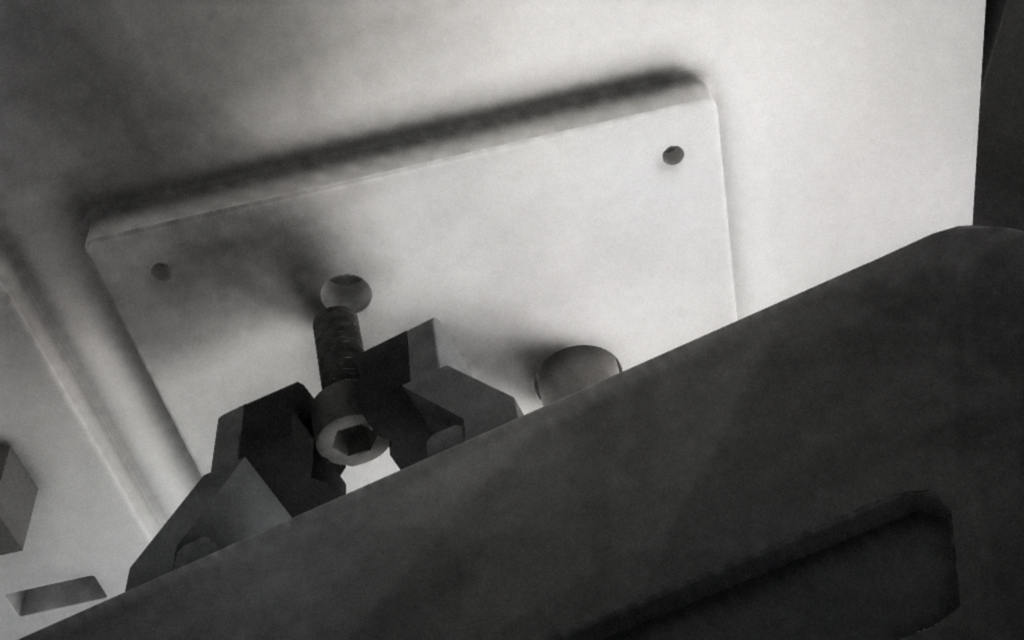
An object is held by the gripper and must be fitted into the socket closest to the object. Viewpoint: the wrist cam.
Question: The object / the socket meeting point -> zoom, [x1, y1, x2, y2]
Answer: [220, 230, 480, 490]
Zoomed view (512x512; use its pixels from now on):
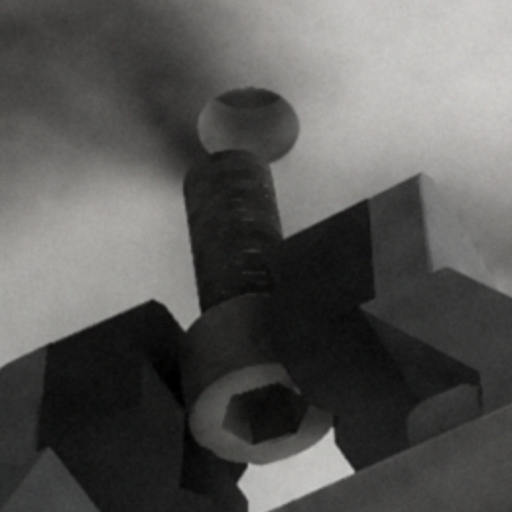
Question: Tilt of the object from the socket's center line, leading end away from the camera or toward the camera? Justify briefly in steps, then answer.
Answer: If it were straight, the object would be seen about 38° from end-on
It's seen about 44° from end-on
Its back end leans 44 - 38 = 6° away from the camera, so its leading end points toward the camera
=> toward
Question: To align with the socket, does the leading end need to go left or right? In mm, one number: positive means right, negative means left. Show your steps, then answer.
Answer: Leading end at (227, 180), socket at (248, 128)
Gap along the axis ≈ 2.8 mm
Pushed straight in, it lands at (227, 161)
Its miss has a component of 21.7 px left
Scale that way ≈ 11.04 px/mm
Offset = 21.7 / 11.04 = 2.0 mm
=> 2.0
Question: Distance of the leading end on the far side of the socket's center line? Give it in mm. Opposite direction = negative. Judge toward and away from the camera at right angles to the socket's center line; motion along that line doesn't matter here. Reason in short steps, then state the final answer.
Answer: Leading end at (227, 180), socket at (248, 128)
Gap along the axis ≈ 2.8 mm
Pushed straight in, it lands at (227, 161)
Its miss has a component of 32.9 px away from the camera
Scale that way ≈ 8.68 px/mm
Offset = 32.9 / 8.68 = 3.8 mm
=> 3.8
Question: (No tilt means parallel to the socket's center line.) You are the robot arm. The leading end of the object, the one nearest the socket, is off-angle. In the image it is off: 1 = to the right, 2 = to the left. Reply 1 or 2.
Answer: 2
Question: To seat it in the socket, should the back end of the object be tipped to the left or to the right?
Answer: left
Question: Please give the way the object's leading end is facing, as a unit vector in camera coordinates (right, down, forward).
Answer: [-0.21, -0.68, 0.70]
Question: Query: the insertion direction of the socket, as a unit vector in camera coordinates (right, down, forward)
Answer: [-0.12, -0.62, 0.78]
